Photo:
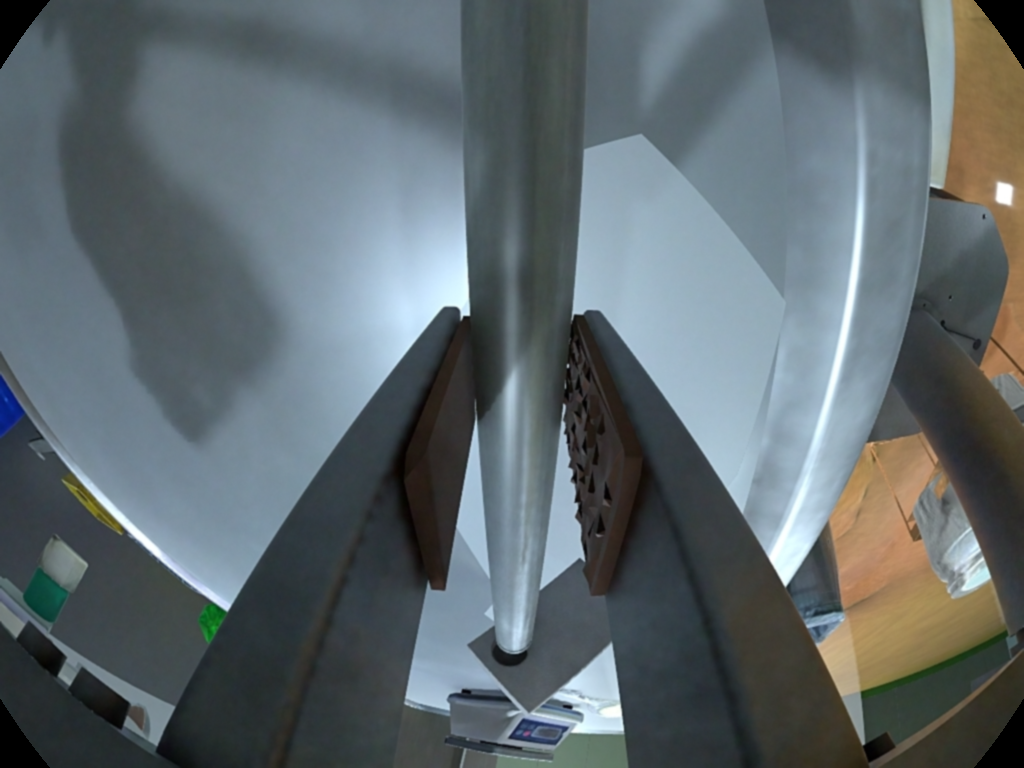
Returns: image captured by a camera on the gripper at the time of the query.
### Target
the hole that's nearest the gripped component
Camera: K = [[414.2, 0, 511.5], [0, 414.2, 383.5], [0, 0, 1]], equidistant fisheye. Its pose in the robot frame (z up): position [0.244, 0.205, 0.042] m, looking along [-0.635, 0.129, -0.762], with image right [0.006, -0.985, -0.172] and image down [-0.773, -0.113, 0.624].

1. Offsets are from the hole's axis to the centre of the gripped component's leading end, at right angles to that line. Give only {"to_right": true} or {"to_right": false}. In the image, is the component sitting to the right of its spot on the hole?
{"to_right": true}
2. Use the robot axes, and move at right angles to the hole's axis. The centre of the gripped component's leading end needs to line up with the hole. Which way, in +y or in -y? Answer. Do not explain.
+y
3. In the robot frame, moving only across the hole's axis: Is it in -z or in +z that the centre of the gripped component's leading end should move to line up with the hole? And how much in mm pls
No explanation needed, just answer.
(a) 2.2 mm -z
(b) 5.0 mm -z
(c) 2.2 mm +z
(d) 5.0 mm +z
c
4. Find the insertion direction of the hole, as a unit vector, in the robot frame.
[-1.00, 0.00, 0.00]
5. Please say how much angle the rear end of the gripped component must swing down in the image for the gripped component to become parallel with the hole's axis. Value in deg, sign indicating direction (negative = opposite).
2
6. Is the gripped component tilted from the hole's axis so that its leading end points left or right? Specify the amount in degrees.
0 degrees
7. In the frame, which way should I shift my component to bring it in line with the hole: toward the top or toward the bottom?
bottom
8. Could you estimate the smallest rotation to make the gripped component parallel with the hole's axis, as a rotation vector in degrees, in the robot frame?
[0, -1, 0]
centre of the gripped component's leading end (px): (513,637)
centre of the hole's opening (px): (509,649)
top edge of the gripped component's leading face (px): (513,622)
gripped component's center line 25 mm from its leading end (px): (514,623)
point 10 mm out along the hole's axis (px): (509,645)
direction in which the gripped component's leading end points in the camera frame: [0.00, 0.79, 0.61]
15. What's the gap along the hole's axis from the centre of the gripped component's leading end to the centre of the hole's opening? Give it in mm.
Can't tell exactly from nearly end-on: about 6 to 33 mm. A look from the side would help.
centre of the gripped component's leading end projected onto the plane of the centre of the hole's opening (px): (513,646)
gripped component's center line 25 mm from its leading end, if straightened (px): (514,625)
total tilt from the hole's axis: 2 degrees
